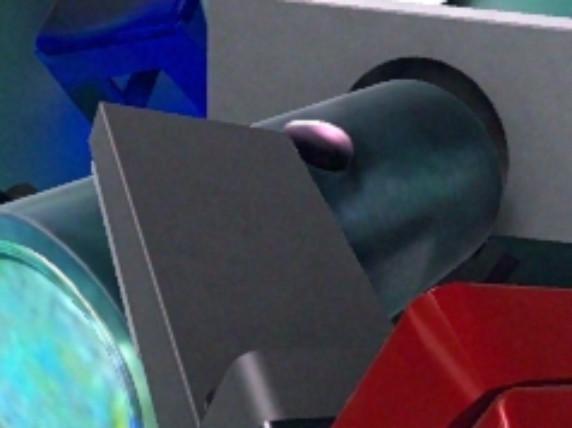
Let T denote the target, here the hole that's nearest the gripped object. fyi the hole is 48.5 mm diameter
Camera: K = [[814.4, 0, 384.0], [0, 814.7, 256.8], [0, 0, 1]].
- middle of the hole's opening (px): (415, 157)
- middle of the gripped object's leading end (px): (414, 175)
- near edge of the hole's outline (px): (502, 122)
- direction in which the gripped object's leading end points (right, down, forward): [0.50, -0.33, 0.80]
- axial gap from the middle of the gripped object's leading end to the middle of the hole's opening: 3.6 mm
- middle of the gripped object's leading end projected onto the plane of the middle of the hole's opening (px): (421, 173)
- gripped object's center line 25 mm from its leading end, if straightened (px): (365, 196)
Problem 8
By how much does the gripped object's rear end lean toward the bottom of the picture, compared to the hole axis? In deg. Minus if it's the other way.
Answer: 3
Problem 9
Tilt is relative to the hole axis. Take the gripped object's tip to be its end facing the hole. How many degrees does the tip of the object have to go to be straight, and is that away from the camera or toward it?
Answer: 4°, away from the camera
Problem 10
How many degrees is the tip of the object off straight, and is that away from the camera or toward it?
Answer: 4°, toward the camera
